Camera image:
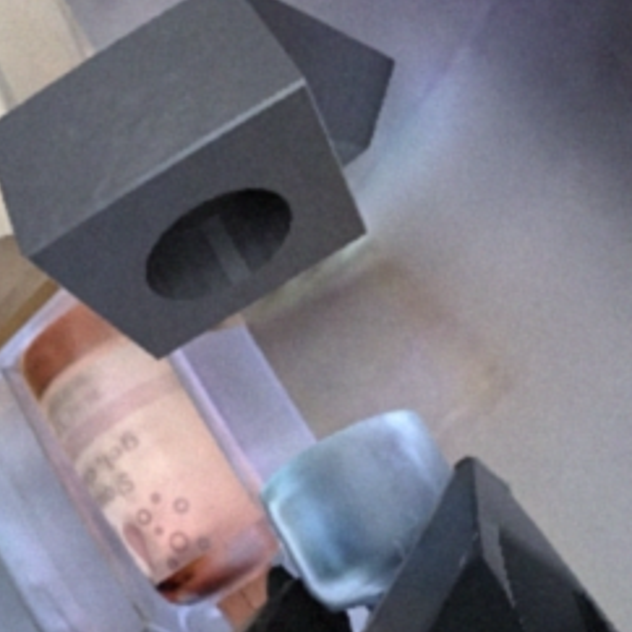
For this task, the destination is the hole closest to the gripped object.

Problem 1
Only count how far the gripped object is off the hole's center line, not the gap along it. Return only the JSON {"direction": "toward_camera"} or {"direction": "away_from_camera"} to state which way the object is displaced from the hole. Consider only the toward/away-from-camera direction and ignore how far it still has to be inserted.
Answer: {"direction": "toward_camera"}
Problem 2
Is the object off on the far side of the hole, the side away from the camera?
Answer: No
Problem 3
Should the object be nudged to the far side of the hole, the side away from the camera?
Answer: Yes
